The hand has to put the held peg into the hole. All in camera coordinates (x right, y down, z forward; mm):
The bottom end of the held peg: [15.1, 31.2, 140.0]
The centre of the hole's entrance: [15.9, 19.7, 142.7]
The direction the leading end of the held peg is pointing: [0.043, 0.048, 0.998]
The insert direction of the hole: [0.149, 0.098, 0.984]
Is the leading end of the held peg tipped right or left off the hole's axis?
Left

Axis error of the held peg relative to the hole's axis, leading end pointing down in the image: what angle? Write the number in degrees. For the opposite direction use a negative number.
-2.9

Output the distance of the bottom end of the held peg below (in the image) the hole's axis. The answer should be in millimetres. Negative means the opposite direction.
12

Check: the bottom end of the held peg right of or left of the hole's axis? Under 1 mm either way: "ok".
ok
